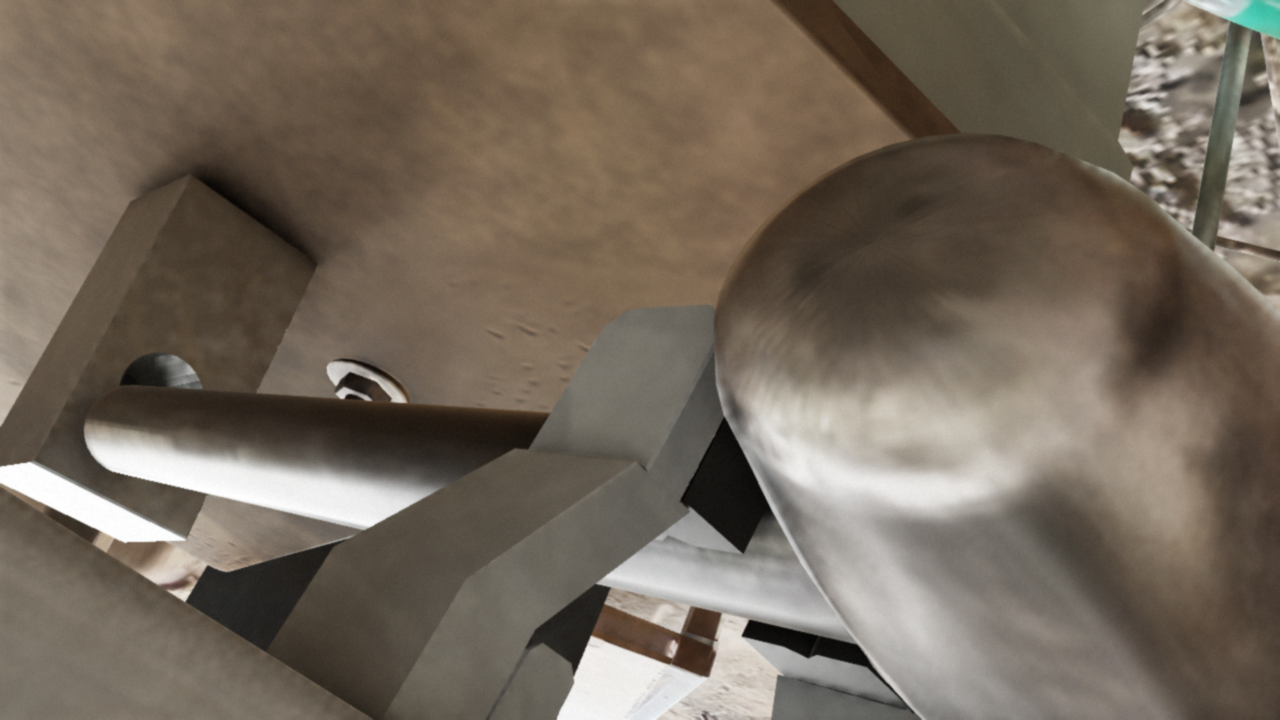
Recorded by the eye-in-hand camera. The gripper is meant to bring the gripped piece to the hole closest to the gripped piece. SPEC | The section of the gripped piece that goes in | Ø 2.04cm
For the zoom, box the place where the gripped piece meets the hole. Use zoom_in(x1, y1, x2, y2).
zoom_in(0, 160, 470, 630)
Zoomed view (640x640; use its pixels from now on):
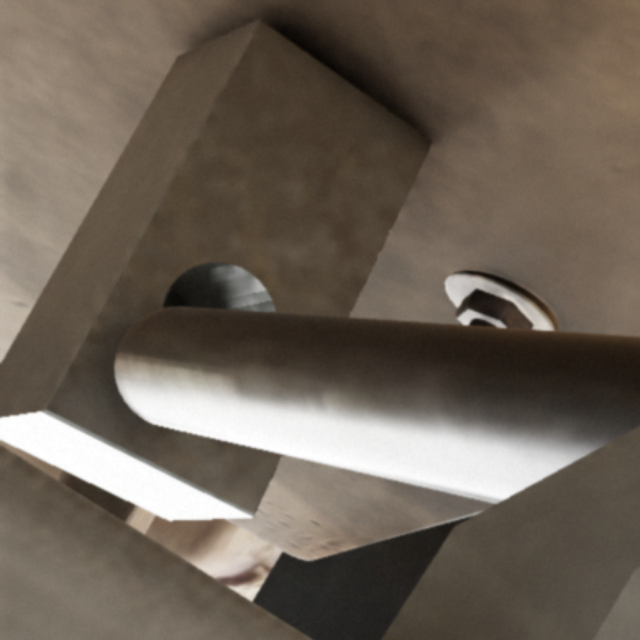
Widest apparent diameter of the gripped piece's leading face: 126 px
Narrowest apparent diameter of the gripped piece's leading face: 120 px

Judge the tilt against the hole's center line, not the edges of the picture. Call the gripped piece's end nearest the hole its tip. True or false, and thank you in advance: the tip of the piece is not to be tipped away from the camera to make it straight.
True

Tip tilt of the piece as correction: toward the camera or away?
As correction, the tip should be tilted 7° toward the camera.

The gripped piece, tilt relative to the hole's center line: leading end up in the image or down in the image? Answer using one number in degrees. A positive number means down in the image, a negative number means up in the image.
-6
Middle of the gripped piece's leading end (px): [177, 366]
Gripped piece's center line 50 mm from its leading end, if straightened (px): [330, 340]

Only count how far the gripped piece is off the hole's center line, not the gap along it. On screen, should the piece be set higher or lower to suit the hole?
higher
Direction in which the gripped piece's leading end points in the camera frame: [-0.65, -0.01, 0.76]
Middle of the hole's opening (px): [220, 320]
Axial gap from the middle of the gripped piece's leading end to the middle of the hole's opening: 0.0171 m
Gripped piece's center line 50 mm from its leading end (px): [295, 383]
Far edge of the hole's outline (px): [275, 310]
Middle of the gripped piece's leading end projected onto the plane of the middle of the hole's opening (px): [133, 374]

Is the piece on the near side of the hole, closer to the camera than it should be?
Yes
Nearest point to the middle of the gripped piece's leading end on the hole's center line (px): [266, 310]
